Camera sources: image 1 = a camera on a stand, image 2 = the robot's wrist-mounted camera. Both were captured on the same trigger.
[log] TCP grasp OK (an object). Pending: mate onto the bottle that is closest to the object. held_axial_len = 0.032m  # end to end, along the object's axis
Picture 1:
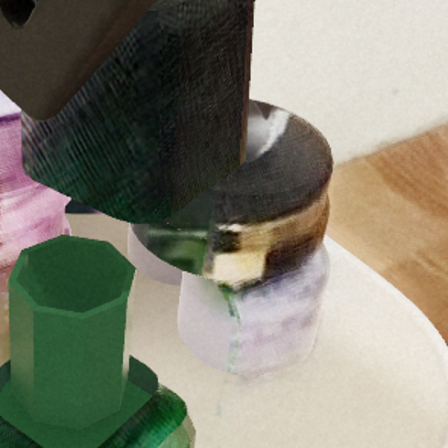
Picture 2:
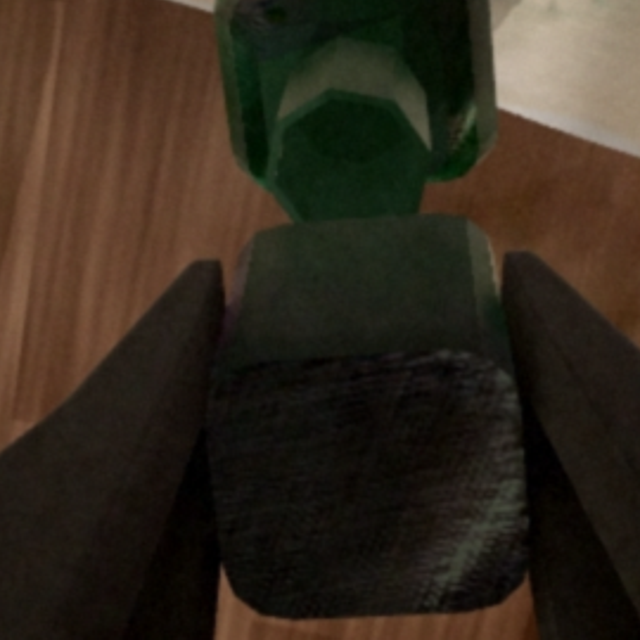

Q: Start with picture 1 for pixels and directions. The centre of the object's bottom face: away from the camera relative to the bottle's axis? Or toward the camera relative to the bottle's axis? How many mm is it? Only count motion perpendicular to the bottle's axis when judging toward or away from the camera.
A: 4.2 mm toward
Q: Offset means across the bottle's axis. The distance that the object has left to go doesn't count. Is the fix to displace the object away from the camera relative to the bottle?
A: Yes
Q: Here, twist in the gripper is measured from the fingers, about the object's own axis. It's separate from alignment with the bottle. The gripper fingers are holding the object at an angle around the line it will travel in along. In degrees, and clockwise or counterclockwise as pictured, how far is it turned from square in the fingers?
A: 3 degrees, counterclockwise
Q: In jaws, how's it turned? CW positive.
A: -3°
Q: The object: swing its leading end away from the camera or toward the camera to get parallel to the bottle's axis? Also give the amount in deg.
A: 3 deg away
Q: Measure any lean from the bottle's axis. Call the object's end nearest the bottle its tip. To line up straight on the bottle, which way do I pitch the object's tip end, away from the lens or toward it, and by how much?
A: Away from the lens, 3°
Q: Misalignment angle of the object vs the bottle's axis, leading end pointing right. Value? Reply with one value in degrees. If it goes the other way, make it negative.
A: +3
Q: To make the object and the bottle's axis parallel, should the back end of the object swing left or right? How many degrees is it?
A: 3 deg right
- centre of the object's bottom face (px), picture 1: (134, 160)
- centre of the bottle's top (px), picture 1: (72, 274)
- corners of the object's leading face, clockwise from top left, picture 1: (6, 167), (124, 102), (259, 153), (146, 233)
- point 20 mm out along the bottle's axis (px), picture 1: (75, 185)
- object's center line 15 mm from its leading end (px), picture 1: (135, 76)
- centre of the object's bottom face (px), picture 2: (370, 334)
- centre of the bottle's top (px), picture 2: (347, 168)
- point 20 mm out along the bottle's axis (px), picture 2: (341, 226)
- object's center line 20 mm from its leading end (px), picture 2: (368, 420)
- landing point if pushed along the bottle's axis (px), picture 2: (373, 234)
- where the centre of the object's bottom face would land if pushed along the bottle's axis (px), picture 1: (125, 292)
